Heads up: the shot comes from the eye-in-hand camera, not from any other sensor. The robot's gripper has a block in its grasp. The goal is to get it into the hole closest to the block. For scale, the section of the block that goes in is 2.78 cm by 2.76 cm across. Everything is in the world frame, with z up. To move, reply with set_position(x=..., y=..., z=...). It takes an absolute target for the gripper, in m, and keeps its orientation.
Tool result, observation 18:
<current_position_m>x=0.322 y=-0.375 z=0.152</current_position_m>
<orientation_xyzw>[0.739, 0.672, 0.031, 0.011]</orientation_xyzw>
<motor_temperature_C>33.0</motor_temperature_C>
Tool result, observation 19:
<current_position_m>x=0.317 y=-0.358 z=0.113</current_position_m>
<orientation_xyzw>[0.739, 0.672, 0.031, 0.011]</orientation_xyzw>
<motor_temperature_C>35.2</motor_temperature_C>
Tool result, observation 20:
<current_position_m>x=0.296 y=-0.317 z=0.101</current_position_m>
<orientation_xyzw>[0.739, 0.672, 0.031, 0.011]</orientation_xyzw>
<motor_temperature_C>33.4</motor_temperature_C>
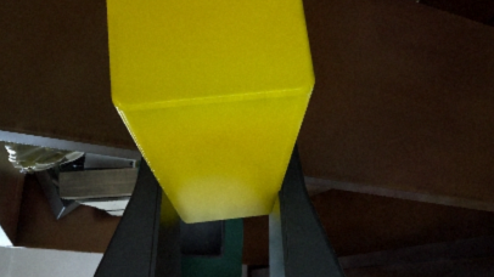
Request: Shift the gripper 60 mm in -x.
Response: set_position(x=0.236, y=-0.317, z=0.101)
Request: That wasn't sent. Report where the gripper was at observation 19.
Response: x=0.317 y=-0.358 z=0.113
